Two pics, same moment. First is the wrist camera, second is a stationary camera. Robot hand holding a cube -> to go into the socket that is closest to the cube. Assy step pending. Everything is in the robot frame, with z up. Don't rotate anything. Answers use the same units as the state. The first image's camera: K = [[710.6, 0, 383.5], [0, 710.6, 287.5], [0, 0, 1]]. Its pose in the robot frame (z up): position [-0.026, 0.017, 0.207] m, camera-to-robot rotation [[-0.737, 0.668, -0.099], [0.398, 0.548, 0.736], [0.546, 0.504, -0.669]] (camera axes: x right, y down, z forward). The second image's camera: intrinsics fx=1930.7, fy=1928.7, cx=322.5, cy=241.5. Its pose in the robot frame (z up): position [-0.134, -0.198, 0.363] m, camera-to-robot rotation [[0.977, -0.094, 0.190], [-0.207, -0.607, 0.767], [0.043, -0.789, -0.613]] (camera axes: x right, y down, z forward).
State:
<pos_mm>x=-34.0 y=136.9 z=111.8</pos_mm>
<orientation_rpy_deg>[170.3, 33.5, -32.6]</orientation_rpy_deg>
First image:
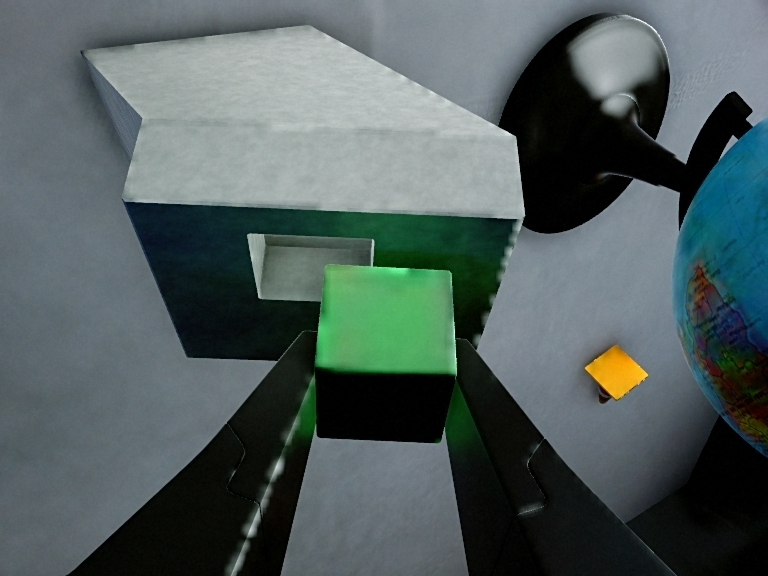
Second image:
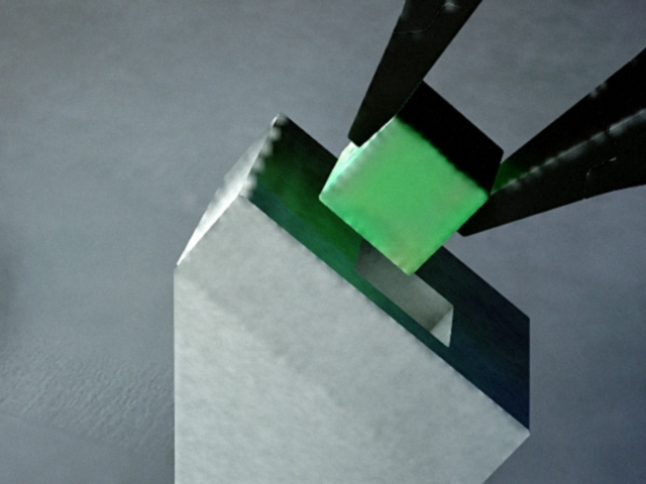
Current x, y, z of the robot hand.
x=-34.0 y=136.9 z=111.8
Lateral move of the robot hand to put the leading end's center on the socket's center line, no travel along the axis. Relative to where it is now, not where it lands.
x=12.3 y=-7.0 z=-9.4
